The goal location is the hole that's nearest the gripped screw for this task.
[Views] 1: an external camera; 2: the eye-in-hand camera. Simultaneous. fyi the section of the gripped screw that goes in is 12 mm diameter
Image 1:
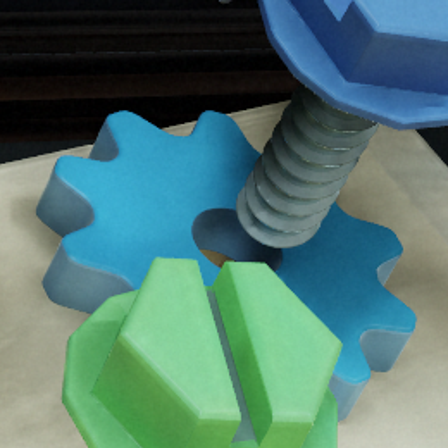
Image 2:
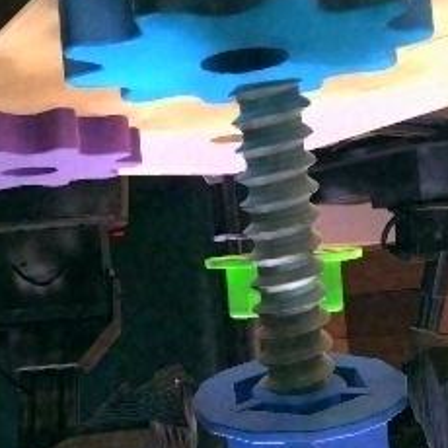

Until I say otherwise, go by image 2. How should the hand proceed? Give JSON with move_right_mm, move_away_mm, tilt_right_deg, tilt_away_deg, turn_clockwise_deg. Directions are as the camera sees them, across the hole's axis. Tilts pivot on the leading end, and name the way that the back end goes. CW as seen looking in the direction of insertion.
{"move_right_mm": -2.5, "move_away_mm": 2.9, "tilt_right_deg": 0, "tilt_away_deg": -14, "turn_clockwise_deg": 0}
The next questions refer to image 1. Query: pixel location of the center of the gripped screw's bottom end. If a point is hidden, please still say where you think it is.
(269, 218)
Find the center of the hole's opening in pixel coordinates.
(237, 241)
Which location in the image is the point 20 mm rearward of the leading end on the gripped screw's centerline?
(315, 137)
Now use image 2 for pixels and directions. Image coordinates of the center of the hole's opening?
(244, 61)
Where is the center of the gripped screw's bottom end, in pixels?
(264, 81)
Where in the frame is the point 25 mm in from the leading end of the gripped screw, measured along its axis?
(281, 251)
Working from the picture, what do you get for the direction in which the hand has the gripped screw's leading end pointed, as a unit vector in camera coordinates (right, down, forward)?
[-0.12, -0.96, -0.24]
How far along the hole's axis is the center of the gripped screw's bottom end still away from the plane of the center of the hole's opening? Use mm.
4 mm
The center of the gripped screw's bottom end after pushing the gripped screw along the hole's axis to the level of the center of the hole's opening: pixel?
(261, 54)
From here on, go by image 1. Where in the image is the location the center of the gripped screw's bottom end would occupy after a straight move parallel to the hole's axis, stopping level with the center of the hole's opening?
(259, 238)
